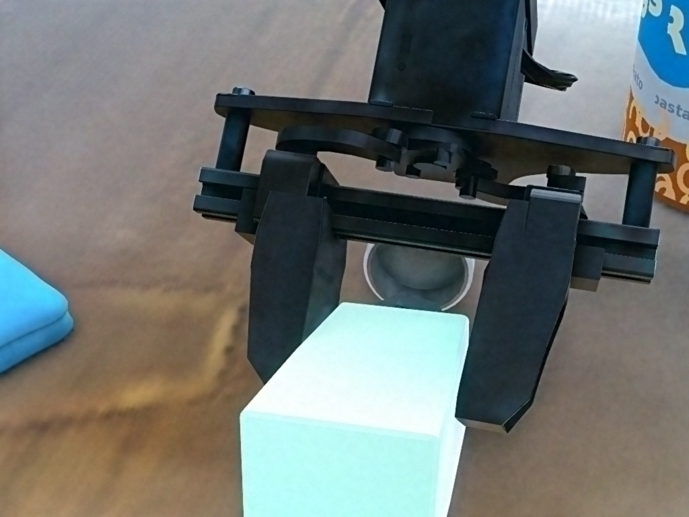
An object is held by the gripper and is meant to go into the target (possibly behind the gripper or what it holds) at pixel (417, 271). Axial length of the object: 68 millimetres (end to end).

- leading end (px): (408, 335)
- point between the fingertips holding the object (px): (379, 419)
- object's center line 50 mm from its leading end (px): (354, 448)
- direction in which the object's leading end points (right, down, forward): [0.26, -0.38, 0.89]
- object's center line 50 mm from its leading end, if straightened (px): (375, 490)
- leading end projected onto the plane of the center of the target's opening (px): (419, 284)

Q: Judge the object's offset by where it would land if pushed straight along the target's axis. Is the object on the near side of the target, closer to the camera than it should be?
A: No

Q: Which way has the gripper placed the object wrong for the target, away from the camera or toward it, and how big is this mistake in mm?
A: Away from the camera, 3.7 mm.

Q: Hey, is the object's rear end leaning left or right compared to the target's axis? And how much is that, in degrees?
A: left, 6°

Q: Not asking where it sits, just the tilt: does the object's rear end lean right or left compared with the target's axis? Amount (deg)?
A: left, 6°

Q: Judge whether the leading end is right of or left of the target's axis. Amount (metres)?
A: right, 0.0013 m

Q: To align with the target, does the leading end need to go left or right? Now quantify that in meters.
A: left, 0.0013 m

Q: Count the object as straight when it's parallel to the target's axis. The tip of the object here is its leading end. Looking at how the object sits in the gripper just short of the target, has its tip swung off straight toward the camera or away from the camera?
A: Its tip has swung 10° away from the camera.

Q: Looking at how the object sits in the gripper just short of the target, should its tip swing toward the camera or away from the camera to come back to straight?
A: Its tip should swing 10° toward the camera.
